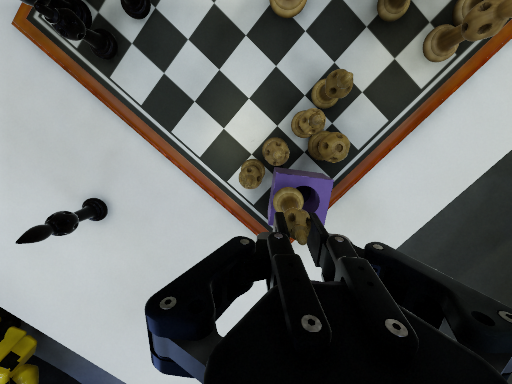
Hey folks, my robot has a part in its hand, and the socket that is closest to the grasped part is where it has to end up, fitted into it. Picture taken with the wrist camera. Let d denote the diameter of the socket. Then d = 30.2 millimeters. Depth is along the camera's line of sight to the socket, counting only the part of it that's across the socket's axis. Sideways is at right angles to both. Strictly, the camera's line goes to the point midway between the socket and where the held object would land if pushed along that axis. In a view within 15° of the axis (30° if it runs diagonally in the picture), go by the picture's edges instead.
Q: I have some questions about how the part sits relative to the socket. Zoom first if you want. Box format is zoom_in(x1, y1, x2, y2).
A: zoom_in(210, 150, 330, 270)
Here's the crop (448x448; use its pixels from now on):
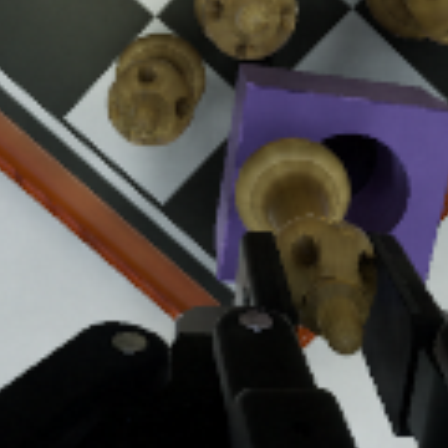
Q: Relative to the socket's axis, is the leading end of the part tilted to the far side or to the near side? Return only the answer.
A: Near side
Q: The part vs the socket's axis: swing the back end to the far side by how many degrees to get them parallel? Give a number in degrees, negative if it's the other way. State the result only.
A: -7
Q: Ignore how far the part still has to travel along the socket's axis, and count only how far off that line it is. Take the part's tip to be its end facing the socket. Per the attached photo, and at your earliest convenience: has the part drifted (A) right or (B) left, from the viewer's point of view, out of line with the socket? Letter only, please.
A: B
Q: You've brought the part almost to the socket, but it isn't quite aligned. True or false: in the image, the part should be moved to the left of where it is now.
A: False
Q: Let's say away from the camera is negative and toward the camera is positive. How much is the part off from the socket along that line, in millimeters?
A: +9.1 mm
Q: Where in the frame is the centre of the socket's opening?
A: [347, 192]
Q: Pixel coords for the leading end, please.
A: [290, 188]
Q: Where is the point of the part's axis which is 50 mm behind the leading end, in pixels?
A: [327, 290]
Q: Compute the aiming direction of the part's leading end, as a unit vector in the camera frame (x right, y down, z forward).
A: [0.00, -0.34, 0.94]
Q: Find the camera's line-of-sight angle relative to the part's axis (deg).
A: 23 degrees
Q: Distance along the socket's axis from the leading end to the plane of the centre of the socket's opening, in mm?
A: Hard to tell at this size: probably 2 to 24 mm. A closer look would settle it.
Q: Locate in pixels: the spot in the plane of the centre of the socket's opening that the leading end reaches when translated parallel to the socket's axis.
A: [287, 182]
